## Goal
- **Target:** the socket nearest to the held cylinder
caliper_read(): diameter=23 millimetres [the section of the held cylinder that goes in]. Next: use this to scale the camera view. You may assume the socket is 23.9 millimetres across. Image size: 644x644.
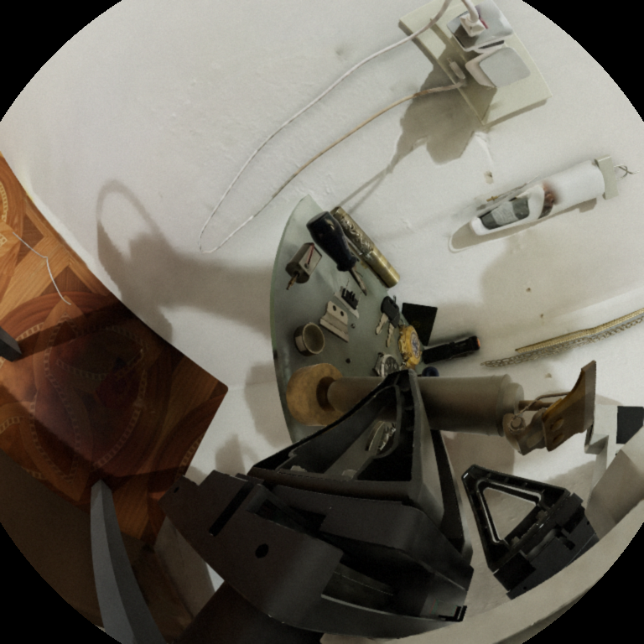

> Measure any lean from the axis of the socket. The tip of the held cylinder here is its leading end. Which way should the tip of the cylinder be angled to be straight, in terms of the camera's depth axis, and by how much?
Toward the camera, 16°
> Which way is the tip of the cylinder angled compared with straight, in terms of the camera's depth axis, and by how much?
Away from the camera, 16°
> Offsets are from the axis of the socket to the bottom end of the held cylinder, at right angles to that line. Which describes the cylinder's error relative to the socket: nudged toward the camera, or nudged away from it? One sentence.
It's nudged away from the camera.
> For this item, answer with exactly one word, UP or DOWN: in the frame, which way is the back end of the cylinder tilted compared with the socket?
DOWN
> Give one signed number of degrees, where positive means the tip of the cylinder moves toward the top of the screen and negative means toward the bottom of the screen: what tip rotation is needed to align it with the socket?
-8
